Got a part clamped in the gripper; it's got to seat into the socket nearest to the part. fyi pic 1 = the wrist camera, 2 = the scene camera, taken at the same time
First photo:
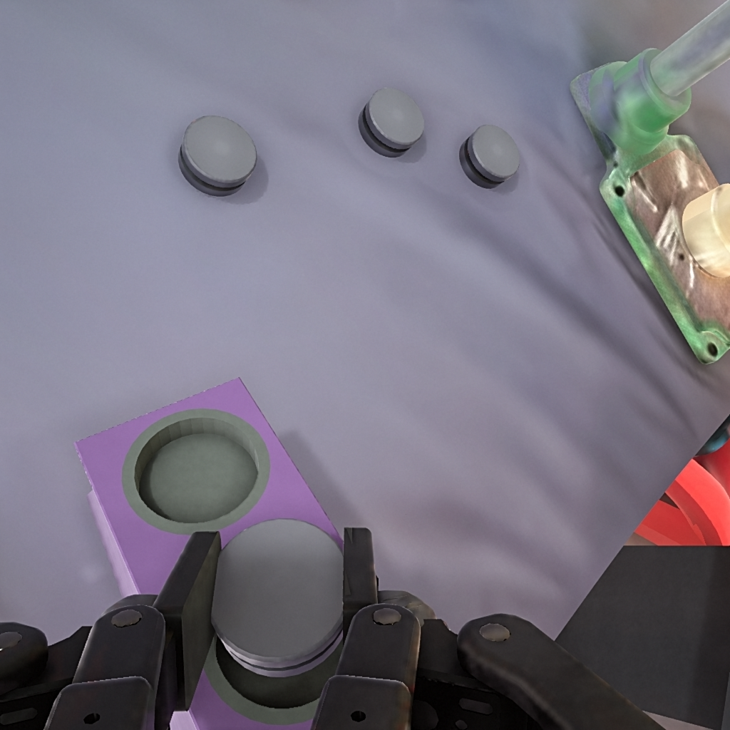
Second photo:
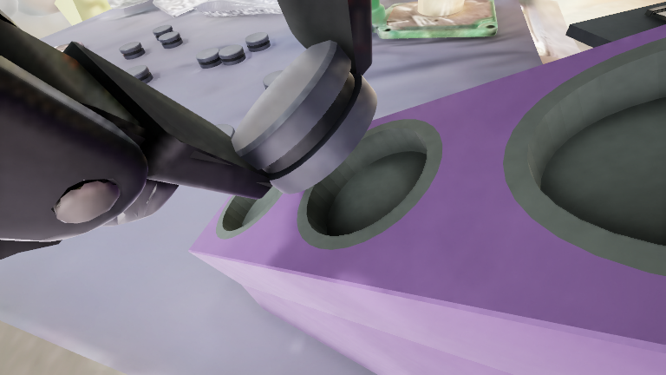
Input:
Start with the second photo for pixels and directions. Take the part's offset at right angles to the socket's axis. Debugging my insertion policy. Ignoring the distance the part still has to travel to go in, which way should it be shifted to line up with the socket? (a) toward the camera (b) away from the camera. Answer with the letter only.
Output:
a

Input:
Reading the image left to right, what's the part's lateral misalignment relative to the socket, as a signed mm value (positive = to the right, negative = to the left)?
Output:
-1 mm

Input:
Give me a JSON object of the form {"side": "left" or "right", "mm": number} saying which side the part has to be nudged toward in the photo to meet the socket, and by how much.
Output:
{"side": "right", "mm": 1}

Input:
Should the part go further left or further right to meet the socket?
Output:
right

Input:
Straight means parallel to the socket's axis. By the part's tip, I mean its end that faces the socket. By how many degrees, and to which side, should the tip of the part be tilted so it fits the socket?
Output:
6° to the left
